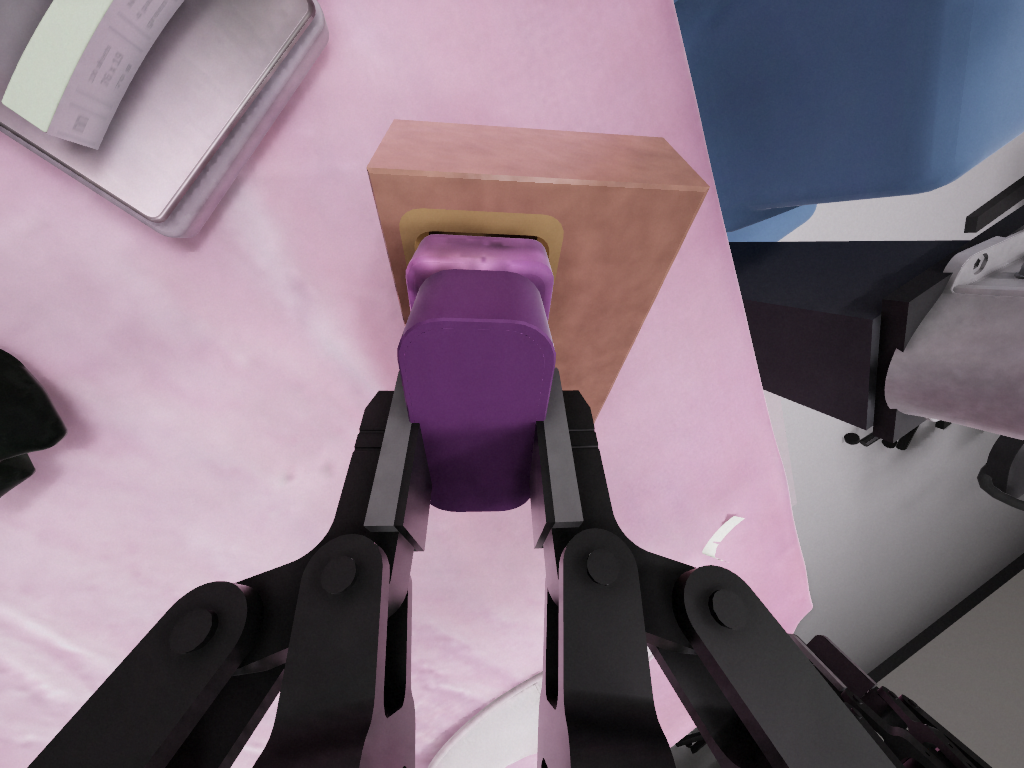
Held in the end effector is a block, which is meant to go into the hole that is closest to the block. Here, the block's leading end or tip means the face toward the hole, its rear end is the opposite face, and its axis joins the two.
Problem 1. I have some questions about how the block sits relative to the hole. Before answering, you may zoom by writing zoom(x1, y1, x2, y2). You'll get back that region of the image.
zoom(260, 100, 740, 580)
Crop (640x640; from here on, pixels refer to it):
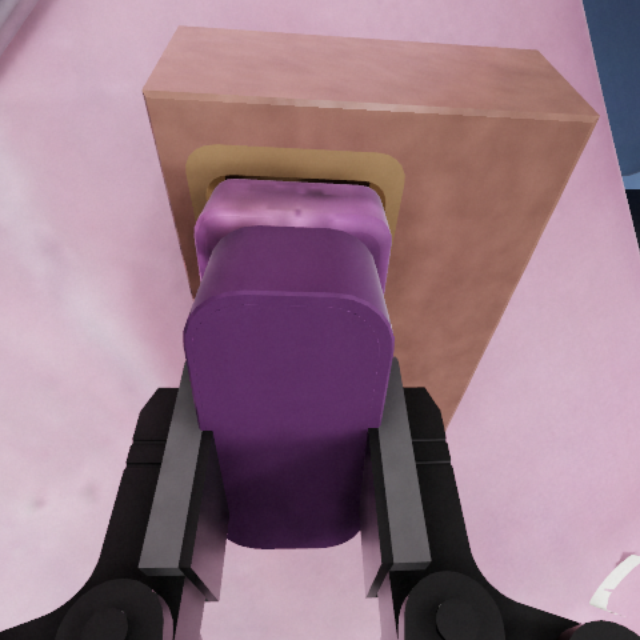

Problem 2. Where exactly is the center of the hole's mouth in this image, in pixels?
(297, 306)

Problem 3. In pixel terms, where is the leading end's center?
(297, 321)

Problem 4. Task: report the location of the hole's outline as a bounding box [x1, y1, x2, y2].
[202, 173, 389, 387]

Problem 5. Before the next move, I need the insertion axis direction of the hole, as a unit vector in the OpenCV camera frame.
[-0.04, -0.79, 0.62]

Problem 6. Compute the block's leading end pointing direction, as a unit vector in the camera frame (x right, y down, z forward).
[-0.05, -0.64, 0.76]

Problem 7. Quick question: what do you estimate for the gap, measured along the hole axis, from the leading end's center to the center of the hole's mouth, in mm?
8.8

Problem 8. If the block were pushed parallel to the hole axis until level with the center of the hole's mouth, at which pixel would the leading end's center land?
(297, 296)

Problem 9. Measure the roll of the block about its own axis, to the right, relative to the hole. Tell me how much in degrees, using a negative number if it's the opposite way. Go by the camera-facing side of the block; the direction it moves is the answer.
0

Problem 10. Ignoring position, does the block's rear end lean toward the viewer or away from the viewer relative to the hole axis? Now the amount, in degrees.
12° toward

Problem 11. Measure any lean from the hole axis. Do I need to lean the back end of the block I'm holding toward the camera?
No.

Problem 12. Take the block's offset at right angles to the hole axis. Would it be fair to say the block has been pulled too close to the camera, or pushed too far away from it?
pulled

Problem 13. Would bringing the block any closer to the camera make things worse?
Yes

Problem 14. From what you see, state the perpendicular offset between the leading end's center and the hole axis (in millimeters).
3.4
